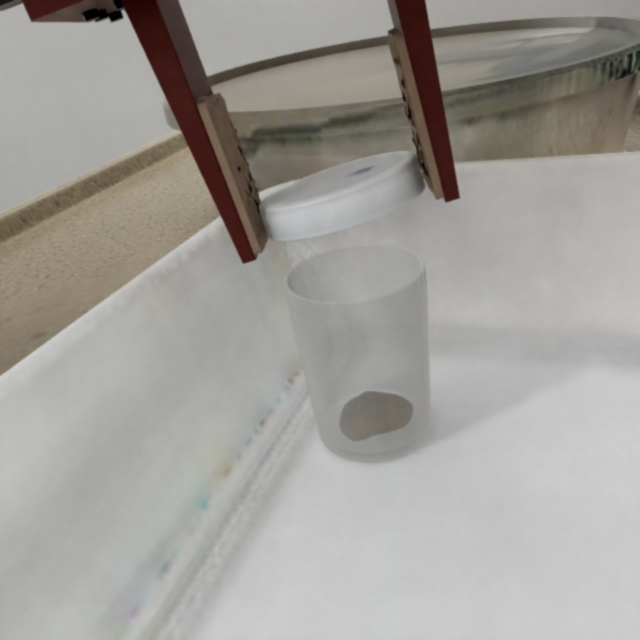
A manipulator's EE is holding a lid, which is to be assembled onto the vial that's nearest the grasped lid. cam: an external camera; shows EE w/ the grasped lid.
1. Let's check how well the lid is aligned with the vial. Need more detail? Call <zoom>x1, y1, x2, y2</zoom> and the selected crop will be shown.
<zoom>230, 130, 480, 380</zoom>
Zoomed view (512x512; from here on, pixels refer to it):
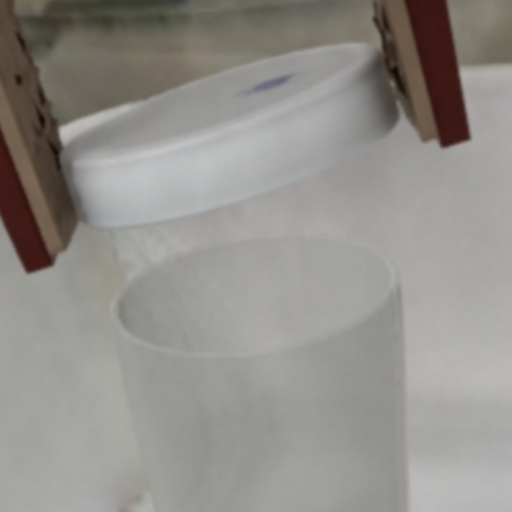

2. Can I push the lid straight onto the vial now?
Not yet. Tilt the lid's top 10° to the right and 6° nearer to the camera, pivoting on its bottom. Then slide it straight on.
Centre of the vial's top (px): [252, 287]
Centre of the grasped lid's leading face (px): [237, 164]
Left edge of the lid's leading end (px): [79, 215]
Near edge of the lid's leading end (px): [239, 205]
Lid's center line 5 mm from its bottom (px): [225, 128]
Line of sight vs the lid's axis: 78°
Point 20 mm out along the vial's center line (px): [233, 146]
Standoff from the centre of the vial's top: 17 mm
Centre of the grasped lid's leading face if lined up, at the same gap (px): [236, 165]
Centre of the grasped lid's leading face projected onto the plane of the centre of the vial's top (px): [253, 287]
